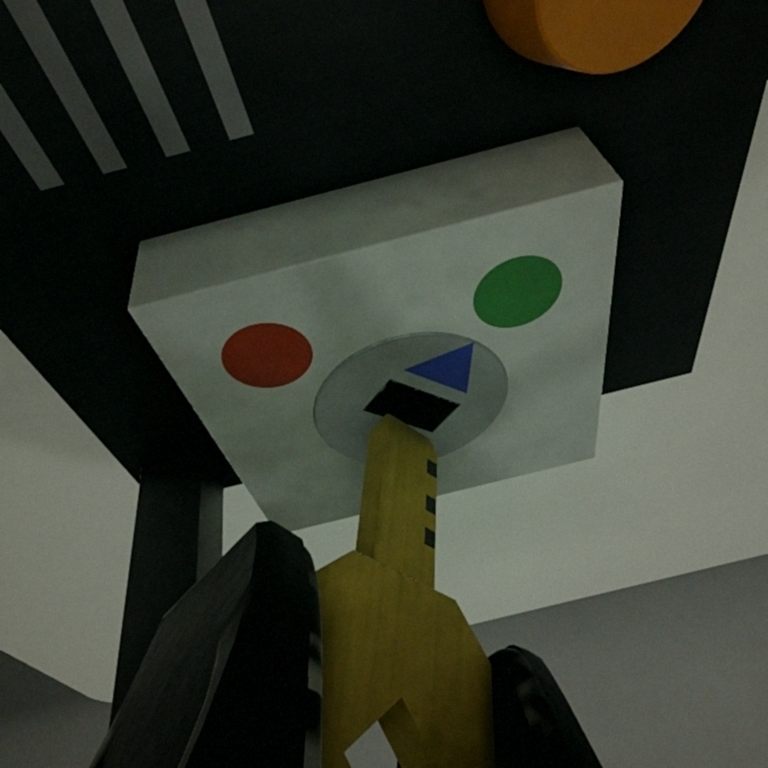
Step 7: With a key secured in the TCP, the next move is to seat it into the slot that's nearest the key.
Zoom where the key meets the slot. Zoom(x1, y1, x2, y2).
zoom(240, 330, 610, 700)
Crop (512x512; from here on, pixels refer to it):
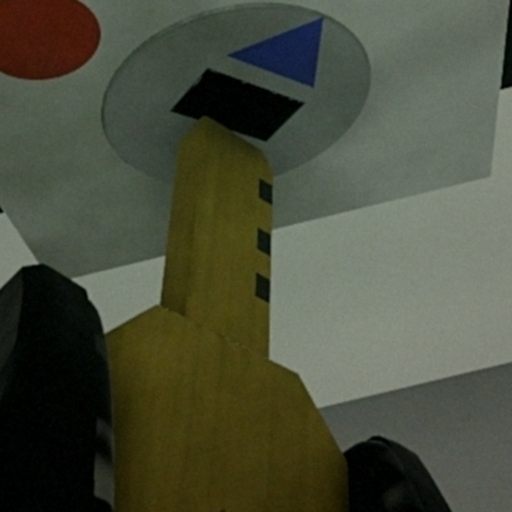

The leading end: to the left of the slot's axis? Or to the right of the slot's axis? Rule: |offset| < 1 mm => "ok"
Left

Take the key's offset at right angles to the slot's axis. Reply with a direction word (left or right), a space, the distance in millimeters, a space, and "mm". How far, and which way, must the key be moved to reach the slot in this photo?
right 2 mm

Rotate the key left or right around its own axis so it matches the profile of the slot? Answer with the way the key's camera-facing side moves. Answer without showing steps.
Left

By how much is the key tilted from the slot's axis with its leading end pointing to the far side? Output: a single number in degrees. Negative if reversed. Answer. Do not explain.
4

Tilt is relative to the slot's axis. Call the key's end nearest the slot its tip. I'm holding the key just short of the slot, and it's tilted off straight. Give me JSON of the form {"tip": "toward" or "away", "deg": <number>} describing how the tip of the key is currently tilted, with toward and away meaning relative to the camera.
{"tip": "away", "deg": 4}

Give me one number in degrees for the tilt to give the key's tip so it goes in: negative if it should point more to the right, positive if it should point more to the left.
+13°

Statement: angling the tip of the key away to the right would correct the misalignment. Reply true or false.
false

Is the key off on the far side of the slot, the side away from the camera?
No
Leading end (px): (228, 136)
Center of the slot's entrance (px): (238, 106)
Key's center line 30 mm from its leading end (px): (208, 416)
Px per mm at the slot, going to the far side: 5.9
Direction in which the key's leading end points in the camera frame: [0.08, -0.71, 0.70]
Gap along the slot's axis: 4 mm
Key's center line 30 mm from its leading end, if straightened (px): (293, 416)
